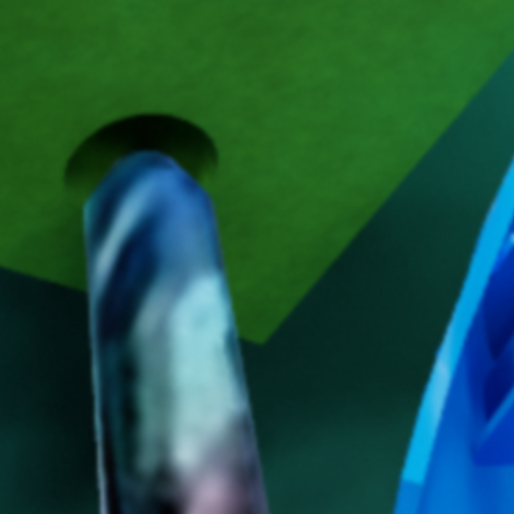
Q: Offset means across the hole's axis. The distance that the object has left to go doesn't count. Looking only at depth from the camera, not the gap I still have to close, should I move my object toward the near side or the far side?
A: Toward the far side.
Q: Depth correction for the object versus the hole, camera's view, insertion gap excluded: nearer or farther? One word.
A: farther
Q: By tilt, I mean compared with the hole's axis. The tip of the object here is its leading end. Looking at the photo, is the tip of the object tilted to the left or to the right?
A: To the right.
